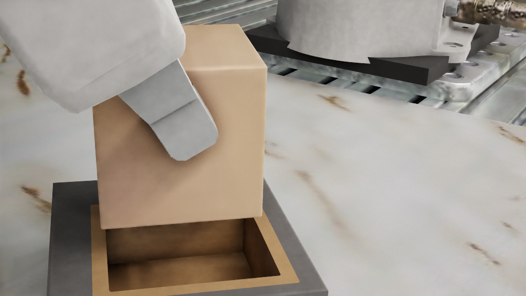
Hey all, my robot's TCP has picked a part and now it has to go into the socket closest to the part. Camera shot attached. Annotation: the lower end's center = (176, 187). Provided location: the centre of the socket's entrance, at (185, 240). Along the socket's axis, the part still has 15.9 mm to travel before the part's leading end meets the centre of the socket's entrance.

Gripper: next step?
Turn the part 2 degrees counterclockwise, as seen from its back end. Shift the part 3.6 mm right and 15.4 mm to the near side. Then slide it straight in.
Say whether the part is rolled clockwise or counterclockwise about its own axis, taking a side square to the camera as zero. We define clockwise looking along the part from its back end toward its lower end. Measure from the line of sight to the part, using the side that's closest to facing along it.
Counterclockwise
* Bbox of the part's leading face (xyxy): [101, 152, 263, 230]
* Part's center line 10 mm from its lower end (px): (175, 165)
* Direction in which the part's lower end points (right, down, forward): [-0.02, 0.91, 0.40]
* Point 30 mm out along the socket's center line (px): (185, 171)
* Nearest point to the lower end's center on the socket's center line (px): (185, 204)
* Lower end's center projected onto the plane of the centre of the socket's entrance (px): (176, 221)
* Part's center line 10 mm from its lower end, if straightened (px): (176, 164)
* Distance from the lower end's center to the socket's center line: 15.8 mm
